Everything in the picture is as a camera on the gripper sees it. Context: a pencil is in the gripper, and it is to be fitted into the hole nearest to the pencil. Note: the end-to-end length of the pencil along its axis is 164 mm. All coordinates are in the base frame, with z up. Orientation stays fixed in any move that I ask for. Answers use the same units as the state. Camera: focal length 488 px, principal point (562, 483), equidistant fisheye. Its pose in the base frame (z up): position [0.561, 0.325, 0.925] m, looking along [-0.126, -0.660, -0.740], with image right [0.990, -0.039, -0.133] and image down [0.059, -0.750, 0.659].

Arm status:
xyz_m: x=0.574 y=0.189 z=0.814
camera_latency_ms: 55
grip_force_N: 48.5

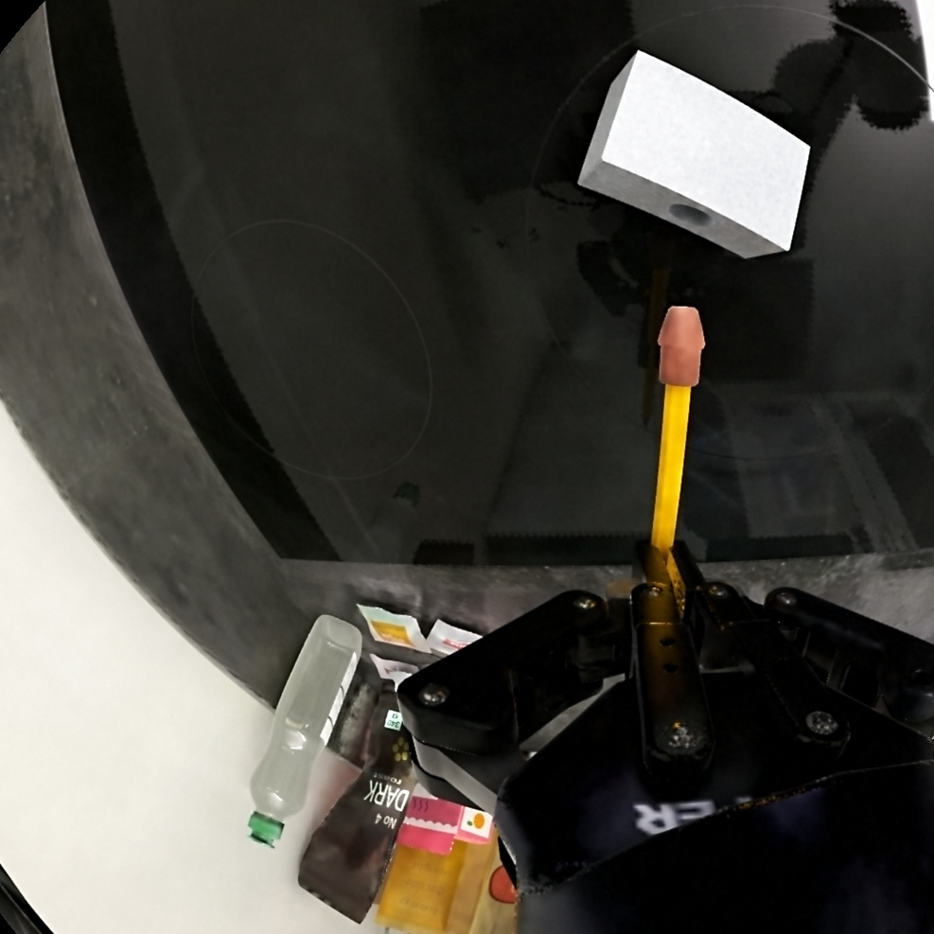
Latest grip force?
48.5 N
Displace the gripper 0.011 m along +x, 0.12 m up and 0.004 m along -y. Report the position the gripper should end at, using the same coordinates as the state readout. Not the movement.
x=0.585 y=0.185 z=0.934
